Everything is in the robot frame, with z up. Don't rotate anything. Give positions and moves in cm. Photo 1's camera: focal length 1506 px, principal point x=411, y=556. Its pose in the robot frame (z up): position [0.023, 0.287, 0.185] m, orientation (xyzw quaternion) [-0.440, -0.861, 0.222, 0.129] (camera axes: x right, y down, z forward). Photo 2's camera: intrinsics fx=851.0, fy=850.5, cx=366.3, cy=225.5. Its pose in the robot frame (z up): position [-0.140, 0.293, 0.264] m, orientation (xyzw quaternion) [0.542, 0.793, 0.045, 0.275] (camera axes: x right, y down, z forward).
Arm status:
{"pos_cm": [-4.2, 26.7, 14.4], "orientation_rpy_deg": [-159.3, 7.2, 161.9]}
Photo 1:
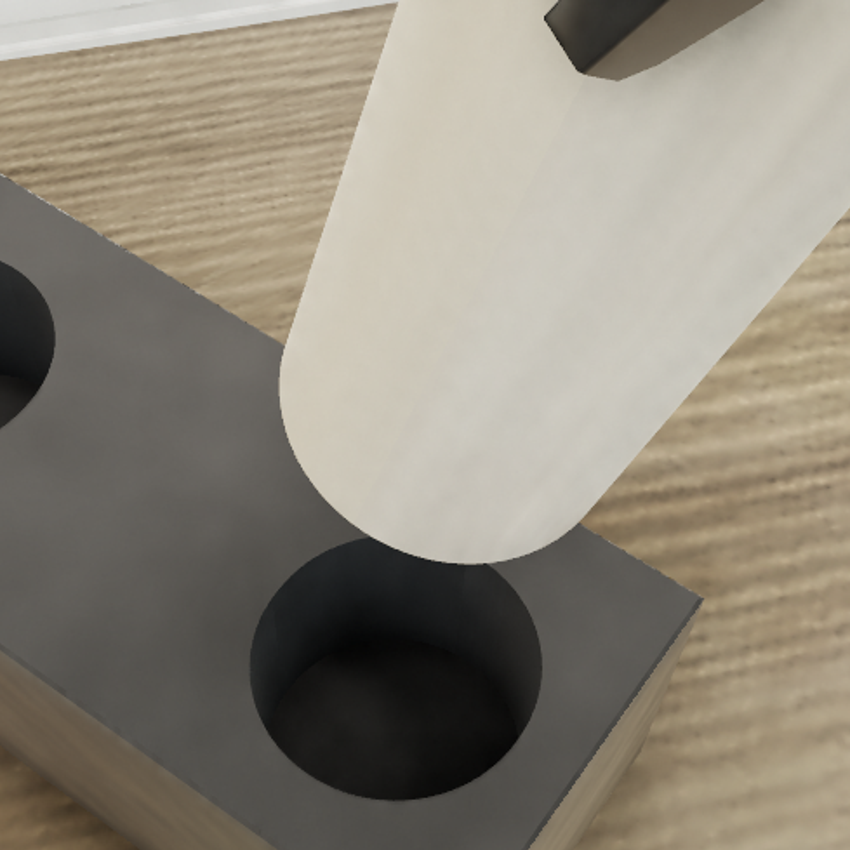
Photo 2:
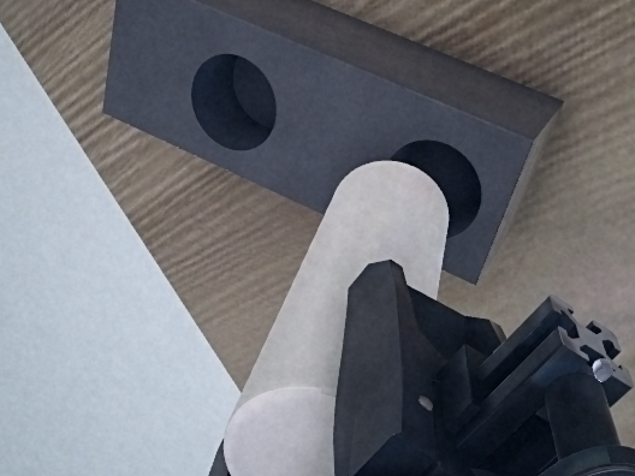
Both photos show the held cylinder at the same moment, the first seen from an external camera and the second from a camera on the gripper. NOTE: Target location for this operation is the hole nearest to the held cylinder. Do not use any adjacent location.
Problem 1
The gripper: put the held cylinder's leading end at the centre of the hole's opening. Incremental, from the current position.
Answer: [0.7, 0.0, -3.7]

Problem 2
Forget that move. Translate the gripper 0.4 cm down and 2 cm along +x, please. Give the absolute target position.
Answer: [-2.2, 26.7, 14.0]
